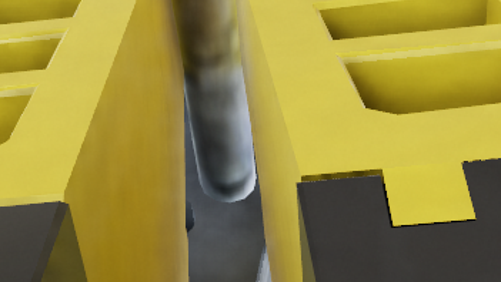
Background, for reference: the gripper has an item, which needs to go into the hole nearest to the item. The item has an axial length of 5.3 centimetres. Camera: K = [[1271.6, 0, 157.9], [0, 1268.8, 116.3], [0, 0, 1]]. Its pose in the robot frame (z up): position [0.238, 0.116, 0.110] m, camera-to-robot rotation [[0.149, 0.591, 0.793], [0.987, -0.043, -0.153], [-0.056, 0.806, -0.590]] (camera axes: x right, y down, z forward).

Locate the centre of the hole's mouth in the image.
(166, 217)
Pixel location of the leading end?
(227, 179)
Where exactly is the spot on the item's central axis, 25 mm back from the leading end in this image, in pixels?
(208, 33)
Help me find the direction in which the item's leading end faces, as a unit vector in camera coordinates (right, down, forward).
[0.12, 0.59, 0.80]
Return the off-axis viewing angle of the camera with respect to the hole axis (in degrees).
32°
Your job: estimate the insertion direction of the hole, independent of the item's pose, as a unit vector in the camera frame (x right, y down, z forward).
[0.10, 0.59, 0.80]
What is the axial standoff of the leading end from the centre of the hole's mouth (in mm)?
9.4 mm
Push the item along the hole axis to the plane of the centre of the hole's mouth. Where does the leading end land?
(232, 224)
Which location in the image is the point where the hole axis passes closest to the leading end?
(158, 172)
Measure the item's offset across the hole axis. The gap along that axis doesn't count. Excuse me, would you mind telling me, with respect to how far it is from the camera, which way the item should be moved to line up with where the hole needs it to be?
Farther from the camera
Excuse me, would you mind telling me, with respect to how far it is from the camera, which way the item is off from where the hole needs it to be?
Too near the camera
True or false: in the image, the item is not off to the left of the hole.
True
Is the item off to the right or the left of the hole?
It's off to the right.
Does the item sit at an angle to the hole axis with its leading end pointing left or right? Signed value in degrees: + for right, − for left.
1
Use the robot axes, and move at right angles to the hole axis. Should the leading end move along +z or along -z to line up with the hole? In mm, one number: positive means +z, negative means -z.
-1.1
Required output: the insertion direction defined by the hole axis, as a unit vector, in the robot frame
[1.00, -0.05, 0.00]
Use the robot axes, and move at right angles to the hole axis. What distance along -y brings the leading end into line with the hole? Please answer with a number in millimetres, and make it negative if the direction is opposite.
7.7
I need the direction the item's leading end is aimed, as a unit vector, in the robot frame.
[1.00, -0.03, 0.00]
